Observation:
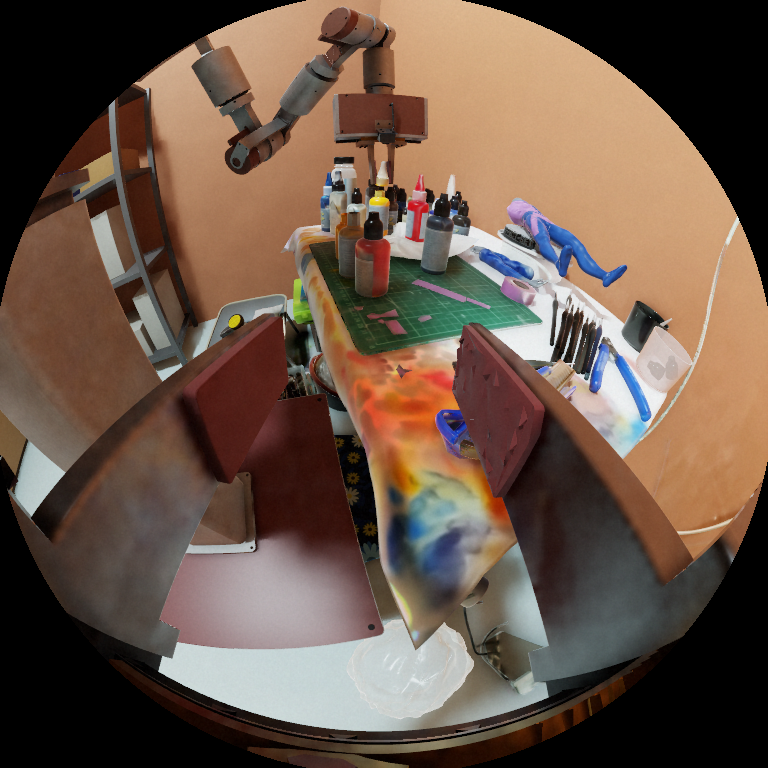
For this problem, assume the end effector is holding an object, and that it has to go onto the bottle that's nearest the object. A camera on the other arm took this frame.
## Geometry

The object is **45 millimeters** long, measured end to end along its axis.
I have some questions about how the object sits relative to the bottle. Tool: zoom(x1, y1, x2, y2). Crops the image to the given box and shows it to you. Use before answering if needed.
zoom(340, 140, 440, 240)
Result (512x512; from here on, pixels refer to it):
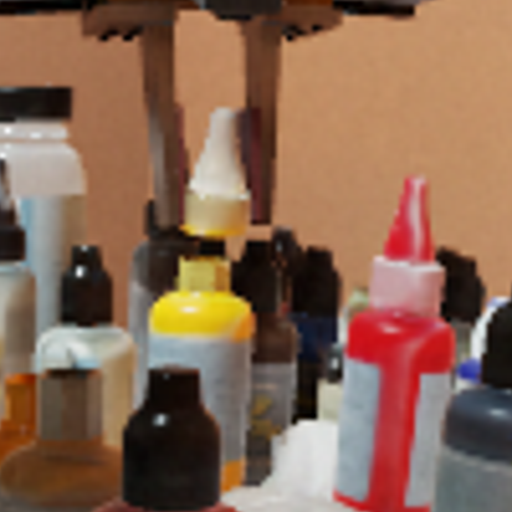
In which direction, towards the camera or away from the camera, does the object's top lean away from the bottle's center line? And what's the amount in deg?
9° towards
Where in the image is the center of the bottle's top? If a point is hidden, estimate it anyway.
(205, 260)
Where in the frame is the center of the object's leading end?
(213, 230)
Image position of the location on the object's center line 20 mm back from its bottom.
(218, 177)
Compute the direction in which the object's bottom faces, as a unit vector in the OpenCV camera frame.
[-0.09, 0.55, 0.83]
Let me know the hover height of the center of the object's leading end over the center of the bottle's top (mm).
10.3
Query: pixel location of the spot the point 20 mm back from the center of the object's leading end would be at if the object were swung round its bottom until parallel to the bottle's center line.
(217, 176)
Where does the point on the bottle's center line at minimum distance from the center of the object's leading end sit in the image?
(206, 232)
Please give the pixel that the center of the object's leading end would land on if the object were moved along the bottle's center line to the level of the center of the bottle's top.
(212, 258)
